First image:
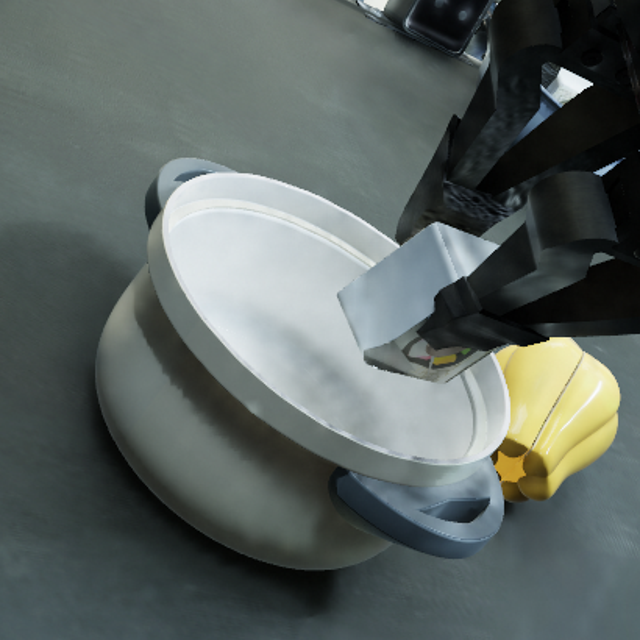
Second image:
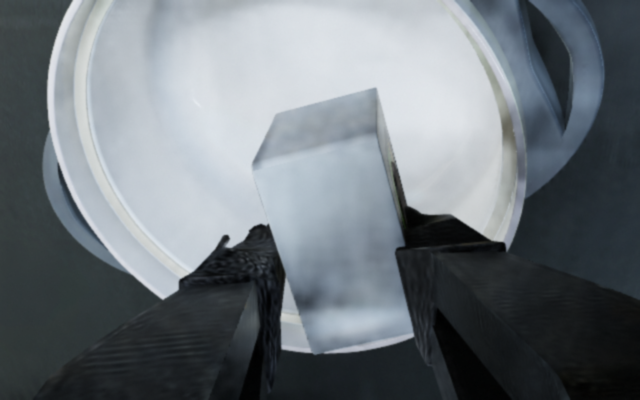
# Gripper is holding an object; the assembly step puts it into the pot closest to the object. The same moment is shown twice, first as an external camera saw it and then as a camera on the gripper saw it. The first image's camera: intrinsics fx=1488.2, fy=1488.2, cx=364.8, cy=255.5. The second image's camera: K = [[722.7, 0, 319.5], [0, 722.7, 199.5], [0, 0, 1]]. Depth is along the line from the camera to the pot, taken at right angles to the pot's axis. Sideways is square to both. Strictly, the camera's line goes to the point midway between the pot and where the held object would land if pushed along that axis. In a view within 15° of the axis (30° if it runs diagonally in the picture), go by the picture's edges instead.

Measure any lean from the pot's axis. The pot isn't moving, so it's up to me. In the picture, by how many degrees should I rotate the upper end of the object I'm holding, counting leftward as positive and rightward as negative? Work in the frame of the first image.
15°
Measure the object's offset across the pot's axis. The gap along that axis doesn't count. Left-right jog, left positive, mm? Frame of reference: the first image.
15.6 mm
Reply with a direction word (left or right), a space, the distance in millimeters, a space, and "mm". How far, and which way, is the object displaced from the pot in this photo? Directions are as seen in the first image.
right 15.6 mm
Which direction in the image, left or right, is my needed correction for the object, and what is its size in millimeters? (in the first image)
Left, 15.6 mm
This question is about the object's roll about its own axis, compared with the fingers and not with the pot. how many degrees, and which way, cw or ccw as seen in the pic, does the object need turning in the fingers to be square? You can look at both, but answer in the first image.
12° cw
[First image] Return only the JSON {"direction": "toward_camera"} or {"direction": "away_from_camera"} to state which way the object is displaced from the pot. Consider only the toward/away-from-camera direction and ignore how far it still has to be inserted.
{"direction": "toward_camera"}
